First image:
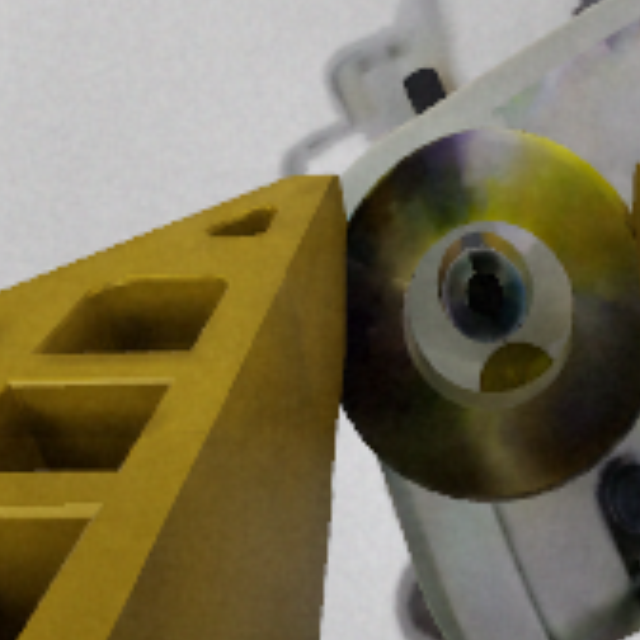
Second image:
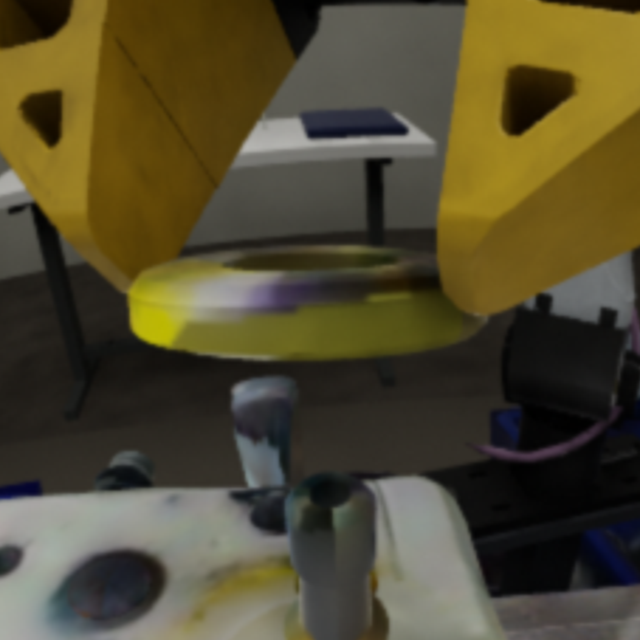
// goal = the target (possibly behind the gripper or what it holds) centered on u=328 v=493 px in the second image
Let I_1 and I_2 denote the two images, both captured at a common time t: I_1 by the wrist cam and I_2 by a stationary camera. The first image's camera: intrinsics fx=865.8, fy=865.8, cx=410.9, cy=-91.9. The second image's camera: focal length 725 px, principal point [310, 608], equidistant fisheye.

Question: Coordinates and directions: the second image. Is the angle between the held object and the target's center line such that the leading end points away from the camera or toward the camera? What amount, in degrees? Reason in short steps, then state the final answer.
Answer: If it were straight, the held object would be seen about 67° from end-on
It's seen about 77° from end-on
Its back end leans 77 - 67 = 10° away from the camera, so its leading end points toward the camera
Answer: 10 degrees toward
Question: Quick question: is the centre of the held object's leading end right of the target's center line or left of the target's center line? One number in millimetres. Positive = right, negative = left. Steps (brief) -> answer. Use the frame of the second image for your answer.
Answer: Leading end at [314, 313], target at [328, 493]
Gap along the axis ≈ 23.5 mm
Pushed straight on, it lands at [326, 494]
Its miss has a component of 2.7 px left
Scale that way ≈ 8.33 px/mm
Offset = 2.7 / 8.33 = 0.3 mm
Answer: -0.3
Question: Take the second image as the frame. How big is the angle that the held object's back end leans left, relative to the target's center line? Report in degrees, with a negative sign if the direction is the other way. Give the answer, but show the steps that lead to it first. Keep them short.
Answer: Leading end at [314, 313]
10 mm back along its center line: [314, 217]
If it were straight, that would be at [307, 220]
The difference has a component of 7.7 px right
At about 10.43 px/mm, that's 7.7 / 10.43 = 0.7 mm
Its back end leans asin(0.7 / 10) = 4° that way, so its leading end points left
Answer: -4
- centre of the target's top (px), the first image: [485, 294]
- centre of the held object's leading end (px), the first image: [486, 299]
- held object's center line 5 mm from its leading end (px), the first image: [486, 311]
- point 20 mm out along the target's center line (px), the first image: [484, 300]
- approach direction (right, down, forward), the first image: [0.08, 0.38, 0.92]
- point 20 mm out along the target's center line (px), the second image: [319, 343]
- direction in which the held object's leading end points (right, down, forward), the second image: [-0.01, 0.81, 0.59]
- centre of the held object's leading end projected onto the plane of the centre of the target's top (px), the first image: [487, 292]
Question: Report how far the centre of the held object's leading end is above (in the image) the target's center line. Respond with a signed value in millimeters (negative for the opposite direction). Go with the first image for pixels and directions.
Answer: 0.2
